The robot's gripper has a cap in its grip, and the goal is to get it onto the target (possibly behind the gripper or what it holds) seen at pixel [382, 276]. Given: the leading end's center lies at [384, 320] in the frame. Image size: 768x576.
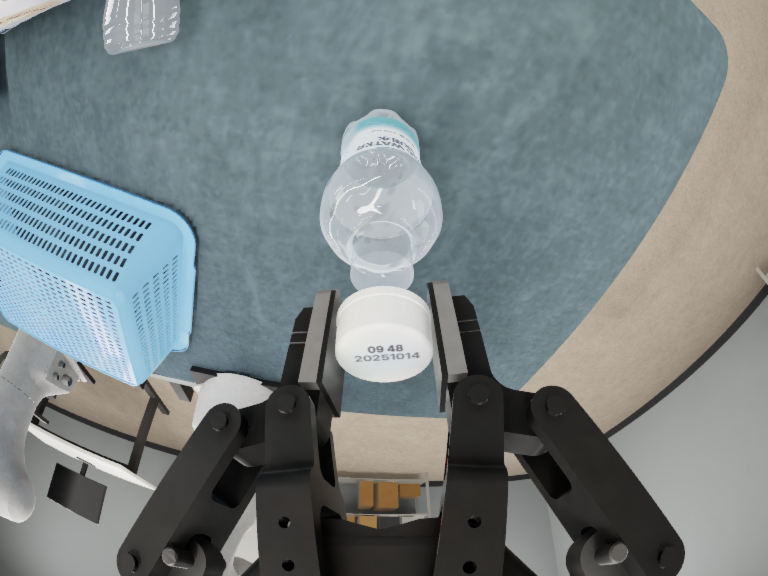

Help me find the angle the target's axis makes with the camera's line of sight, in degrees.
42
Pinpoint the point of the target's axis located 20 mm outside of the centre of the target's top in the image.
[382, 314]
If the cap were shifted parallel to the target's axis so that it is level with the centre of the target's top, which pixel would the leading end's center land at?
[383, 267]
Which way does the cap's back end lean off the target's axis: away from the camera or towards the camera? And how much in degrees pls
2° towards
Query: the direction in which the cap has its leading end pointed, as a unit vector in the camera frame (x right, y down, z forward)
[0.00, -0.67, 0.74]
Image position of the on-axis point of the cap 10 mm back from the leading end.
[384, 345]
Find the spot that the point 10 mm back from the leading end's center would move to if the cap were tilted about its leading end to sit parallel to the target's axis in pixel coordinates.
[384, 345]
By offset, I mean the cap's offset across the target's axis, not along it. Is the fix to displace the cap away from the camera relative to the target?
Yes
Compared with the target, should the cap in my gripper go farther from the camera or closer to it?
It should go farther from the camera.
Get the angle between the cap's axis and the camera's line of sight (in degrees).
48
